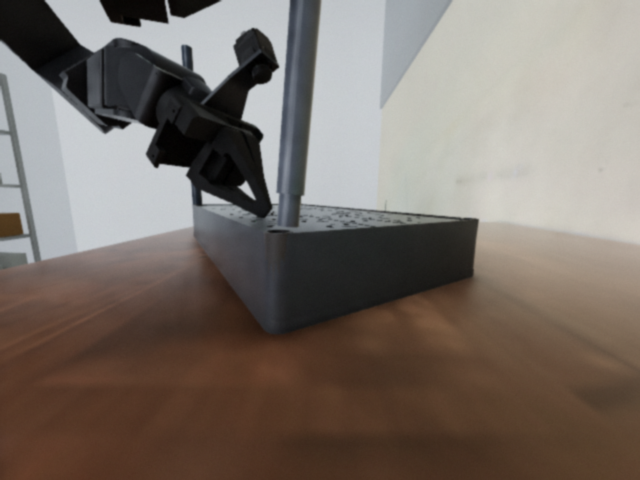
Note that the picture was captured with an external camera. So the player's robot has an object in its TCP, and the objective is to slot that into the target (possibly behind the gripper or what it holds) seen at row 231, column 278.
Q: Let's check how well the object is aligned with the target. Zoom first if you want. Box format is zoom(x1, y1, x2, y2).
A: zoom(230, 160, 340, 270)
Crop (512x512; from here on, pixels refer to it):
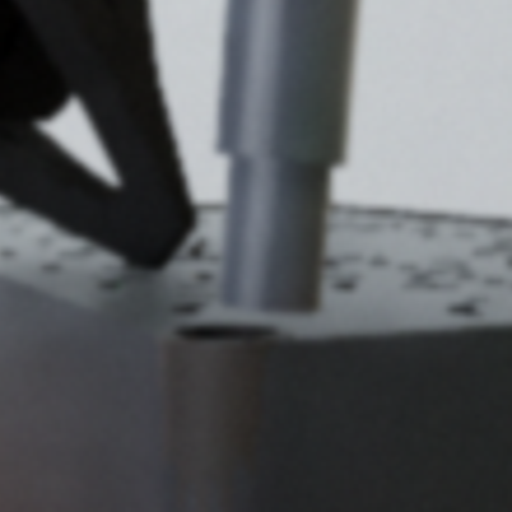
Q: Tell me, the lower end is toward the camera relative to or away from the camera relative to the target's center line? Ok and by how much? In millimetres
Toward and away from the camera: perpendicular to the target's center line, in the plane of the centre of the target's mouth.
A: Unclear from this view: somewhere between 12.0 mm toward and 4.0 mm away. I'd look again from closer, or from another side.
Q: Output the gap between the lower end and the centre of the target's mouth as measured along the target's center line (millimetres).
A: 3.0 mm
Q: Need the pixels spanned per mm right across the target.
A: 8.3
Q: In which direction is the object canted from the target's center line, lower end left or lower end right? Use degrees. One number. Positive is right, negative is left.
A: -5
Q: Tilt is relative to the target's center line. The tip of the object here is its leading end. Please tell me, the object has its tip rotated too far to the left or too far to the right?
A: Too far to the left.
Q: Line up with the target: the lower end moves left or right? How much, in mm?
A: Left, 5.3 mm
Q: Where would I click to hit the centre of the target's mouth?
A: (226,332)
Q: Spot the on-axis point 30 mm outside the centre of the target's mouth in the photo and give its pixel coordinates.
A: (223,81)
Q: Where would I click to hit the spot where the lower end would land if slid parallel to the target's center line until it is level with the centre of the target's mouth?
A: (269,330)
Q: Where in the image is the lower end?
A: (269,306)
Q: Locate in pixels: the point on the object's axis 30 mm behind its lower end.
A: (289,59)
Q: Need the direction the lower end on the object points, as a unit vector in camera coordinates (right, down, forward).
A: [-0.10, 0.98, 0.15]
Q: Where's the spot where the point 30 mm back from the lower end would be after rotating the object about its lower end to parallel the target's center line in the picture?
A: (267,57)
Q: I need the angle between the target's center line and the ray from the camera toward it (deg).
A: 82 deg
